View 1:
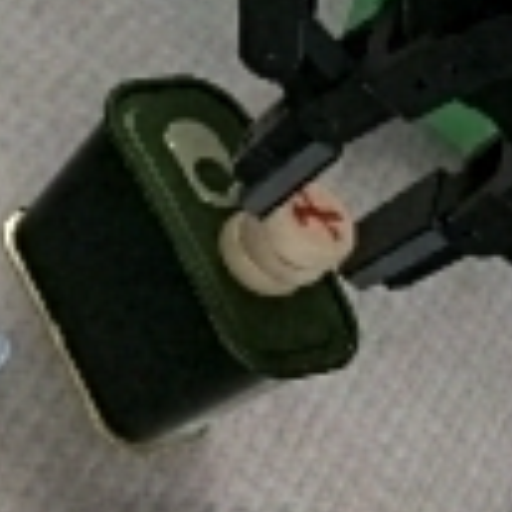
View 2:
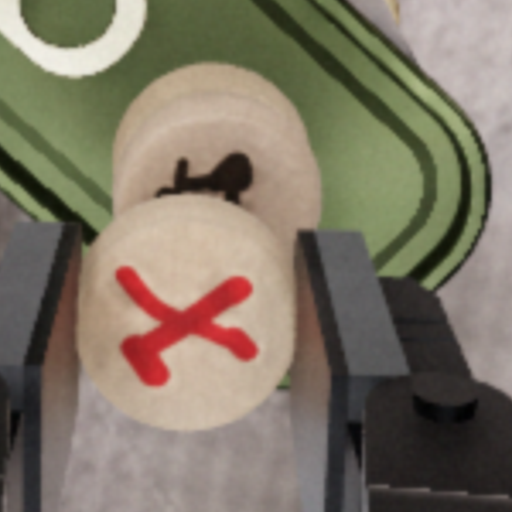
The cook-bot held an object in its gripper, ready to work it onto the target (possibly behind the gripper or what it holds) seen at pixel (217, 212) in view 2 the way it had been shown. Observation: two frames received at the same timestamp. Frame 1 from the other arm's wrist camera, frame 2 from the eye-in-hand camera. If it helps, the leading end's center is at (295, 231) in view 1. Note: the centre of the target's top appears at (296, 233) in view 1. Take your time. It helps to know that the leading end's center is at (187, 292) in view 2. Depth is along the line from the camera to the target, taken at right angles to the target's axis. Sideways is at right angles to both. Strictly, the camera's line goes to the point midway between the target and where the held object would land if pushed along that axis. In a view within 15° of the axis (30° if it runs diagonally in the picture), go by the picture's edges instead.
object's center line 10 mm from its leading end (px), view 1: (316, 215)
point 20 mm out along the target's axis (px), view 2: (220, 287)
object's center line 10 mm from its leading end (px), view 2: (186, 329)
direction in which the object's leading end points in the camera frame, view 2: [0.00, -0.15, 0.99]
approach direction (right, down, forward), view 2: [0.00, -0.19, 0.98]
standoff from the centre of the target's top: 8 mm
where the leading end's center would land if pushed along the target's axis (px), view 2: (187, 263)
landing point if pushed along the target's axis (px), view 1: (279, 242)

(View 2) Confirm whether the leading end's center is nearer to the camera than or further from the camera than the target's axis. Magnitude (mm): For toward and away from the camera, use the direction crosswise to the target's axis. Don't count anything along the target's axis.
further, 6 mm

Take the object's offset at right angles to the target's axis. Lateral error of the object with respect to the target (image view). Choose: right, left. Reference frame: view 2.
Left

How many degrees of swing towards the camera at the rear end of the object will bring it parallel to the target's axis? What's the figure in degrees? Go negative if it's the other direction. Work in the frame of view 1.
2.5
